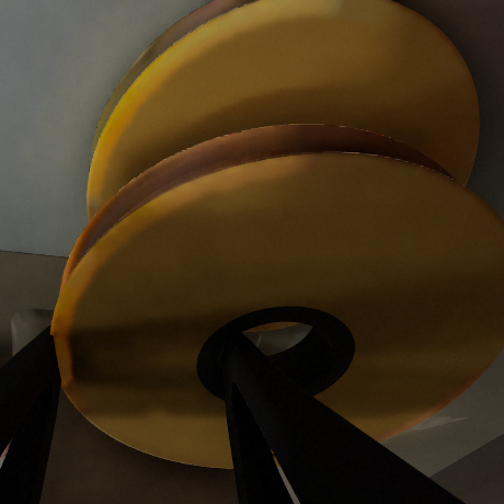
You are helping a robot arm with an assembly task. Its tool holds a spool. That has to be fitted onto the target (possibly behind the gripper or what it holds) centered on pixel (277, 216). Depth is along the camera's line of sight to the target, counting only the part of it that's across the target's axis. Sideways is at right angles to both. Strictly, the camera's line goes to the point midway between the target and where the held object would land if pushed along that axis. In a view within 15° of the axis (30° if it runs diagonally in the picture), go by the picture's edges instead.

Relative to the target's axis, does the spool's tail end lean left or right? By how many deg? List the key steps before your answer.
Leading end at (261, 321)
10 mm back along its center line: (269, 346)
If it were straight, that would be at (271, 348)
The difference has a component of 0.6 px left
At about 3.57 px/mm, that's 0.6 / 3.57 = 0.2 mm
Its tail end leans asin(0.2 / 10) = 1° that way, so its leading end points right
Answer: 1° left

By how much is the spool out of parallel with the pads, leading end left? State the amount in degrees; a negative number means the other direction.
0

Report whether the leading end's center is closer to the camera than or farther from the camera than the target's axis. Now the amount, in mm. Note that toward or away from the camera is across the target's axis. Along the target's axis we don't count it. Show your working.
Leading end at (261, 321), target at (277, 216)
Gap along the axis ≈ 27.4 mm
Pushed straight on, it lands at (241, 260)
Its miss has a component of 27.2 px farther from the camera
Scale that way ≈ 2.15 px/mm
Offset = 27.2 / 2.15 = 12.7 mm
Answer: 12.7 mm farther

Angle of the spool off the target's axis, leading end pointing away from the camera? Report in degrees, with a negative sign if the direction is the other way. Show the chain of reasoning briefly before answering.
If it were straight, the spool would be seen about 54° from end-on
It's seen about 48° from end-on
Its tail end leans 54 - 48 = 6° closer to the camera, so its leading end points farther from the camera
Answer: 6

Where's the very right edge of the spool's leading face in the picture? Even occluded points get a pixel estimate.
(483, 248)

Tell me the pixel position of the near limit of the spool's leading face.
(181, 148)

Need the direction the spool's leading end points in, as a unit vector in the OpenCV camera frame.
[-0.01, -0.61, 0.79]
